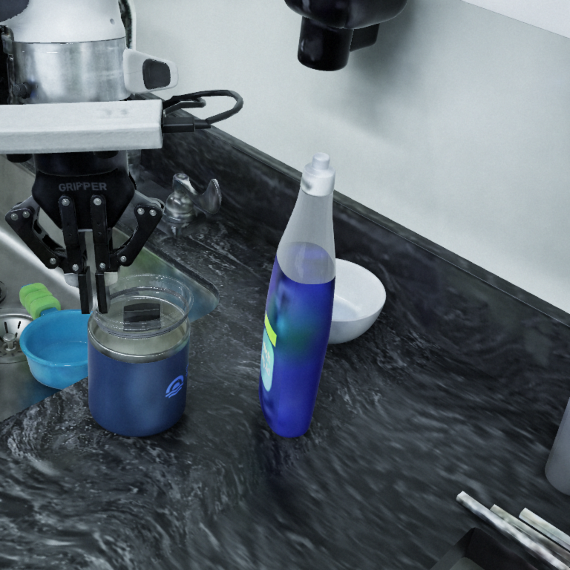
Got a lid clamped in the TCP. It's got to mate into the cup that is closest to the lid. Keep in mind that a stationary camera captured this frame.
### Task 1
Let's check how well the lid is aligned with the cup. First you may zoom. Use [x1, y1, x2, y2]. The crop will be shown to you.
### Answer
[30, 240, 210, 420]
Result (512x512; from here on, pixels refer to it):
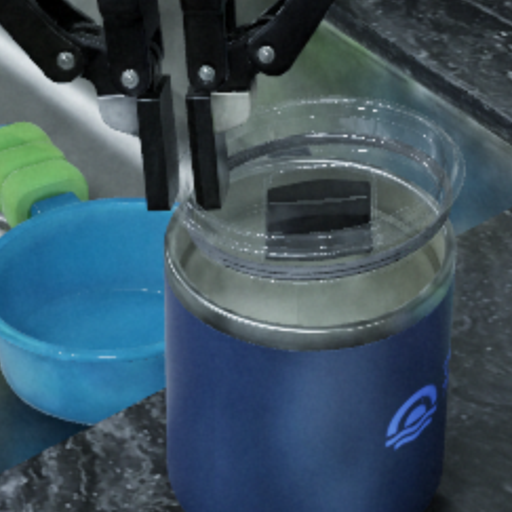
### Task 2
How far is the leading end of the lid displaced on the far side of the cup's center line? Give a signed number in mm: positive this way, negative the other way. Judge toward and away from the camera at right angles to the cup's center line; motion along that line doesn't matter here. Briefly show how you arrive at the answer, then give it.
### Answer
Leading end at (321, 215), cup at (311, 238)
Gap along the axis ≈ 6.8 mm
Pushed straight in, it lands at (320, 232)
Its miss has a component of 6.0 px to the far side
Scale that way ≈ 1.97 px/mm
Offset = 6.0 / 1.97 = 3.0 mm
So: +3.0
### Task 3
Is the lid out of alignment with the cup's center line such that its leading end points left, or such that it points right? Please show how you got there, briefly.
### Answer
Leading end at (321, 215)
10 mm back along its center line: (318, 187)
If it were straight, that would be at (321, 189)
The difference has a component of 3.4 px left
At about 3.29 px/mm, that's 3.4 / 3.29 = 1.0 mm
Its top leans asin(1.0 / 10) = 6° that way, so its leading end points right
So: Right
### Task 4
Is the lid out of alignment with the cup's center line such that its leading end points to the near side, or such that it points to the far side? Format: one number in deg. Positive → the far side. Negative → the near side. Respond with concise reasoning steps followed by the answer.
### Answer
If it were straight, the lid would be seen about 53° from end-on
It's seen about 58° from end-on
Its top leans 58 - 53 = 5° to the far side, so its leading end points to the near side
So: -5
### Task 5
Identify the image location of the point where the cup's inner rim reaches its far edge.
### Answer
(313, 159)
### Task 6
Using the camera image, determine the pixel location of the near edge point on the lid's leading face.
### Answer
(318, 287)
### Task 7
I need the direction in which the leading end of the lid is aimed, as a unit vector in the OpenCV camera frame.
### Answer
[0.00, 0.86, 0.50]
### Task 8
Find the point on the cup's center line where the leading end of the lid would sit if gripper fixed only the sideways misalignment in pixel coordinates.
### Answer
(311, 221)
